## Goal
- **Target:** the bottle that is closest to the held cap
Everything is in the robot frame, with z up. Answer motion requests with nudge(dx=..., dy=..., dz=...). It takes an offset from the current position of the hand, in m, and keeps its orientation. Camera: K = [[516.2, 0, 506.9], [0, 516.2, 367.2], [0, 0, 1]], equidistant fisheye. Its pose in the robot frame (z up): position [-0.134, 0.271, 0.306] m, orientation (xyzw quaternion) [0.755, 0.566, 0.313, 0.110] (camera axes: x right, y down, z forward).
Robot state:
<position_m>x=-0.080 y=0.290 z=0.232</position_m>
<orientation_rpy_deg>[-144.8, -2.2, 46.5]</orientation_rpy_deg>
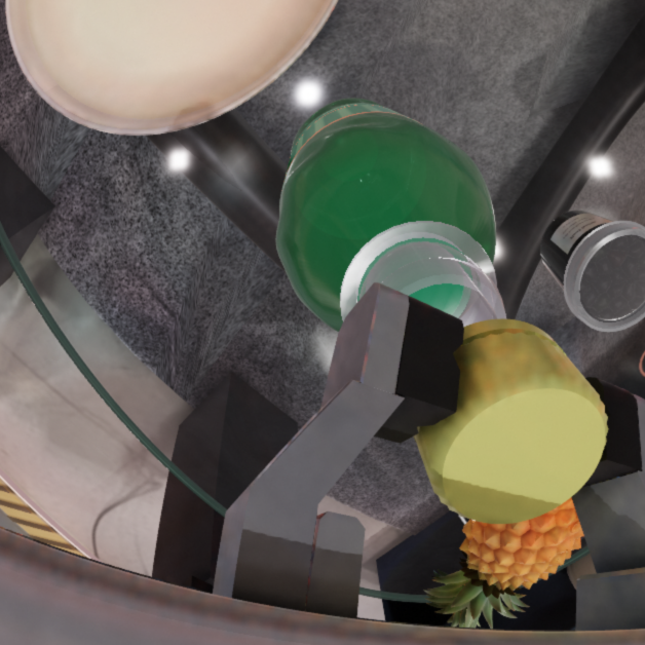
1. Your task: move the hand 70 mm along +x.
nudge(dx=0.070, dy=0.000, dz=0.000)

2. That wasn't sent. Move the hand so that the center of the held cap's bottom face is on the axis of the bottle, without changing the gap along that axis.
nudge(dx=-0.012, dy=-0.005, dz=0.000)
